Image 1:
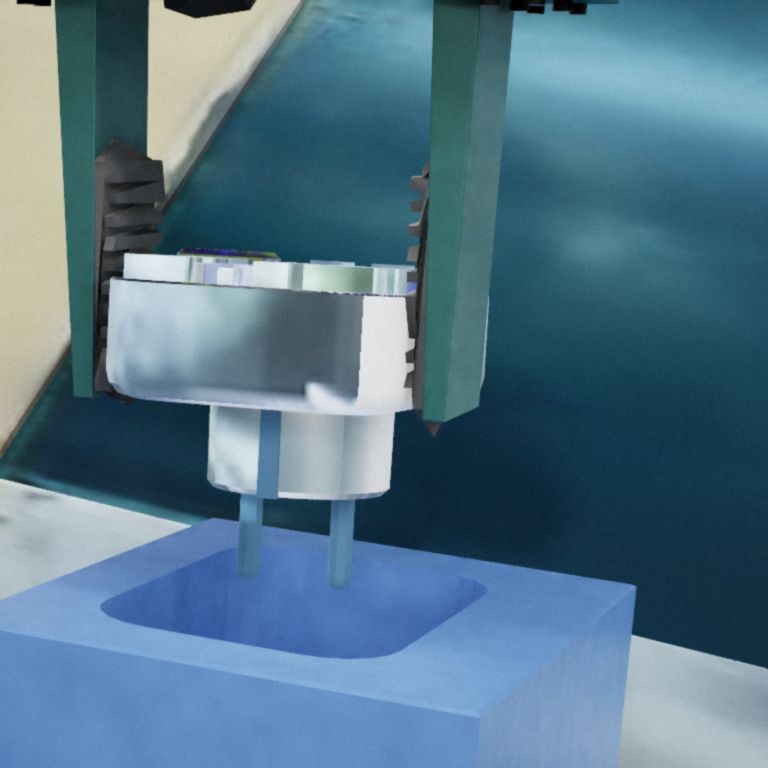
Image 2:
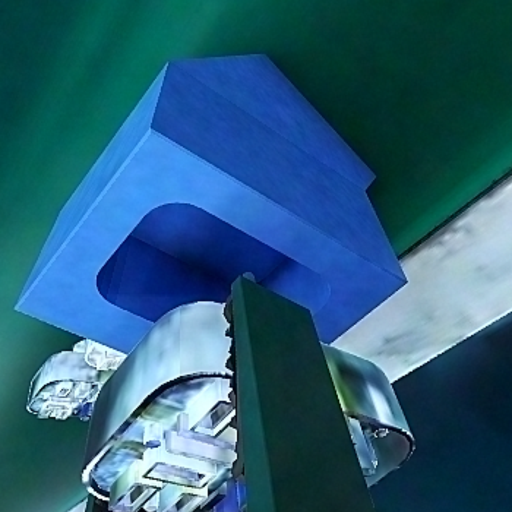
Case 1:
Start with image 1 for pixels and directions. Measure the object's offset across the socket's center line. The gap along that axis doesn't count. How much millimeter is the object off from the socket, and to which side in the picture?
2.3 mm to the left
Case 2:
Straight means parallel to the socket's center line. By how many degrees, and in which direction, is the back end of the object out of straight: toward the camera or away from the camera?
4°, away from the camera
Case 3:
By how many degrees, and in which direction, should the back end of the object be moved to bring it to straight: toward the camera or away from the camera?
4°, toward the camera
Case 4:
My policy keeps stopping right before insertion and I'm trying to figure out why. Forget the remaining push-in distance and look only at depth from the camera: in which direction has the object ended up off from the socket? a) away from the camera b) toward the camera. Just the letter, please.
a
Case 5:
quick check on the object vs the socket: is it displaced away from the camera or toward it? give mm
away from the camera, 6.2 mm
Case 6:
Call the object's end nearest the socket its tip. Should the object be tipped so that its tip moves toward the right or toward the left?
Its tip should move toward the left.
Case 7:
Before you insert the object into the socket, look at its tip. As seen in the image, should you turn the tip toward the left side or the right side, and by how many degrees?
The left side, 2 degrees
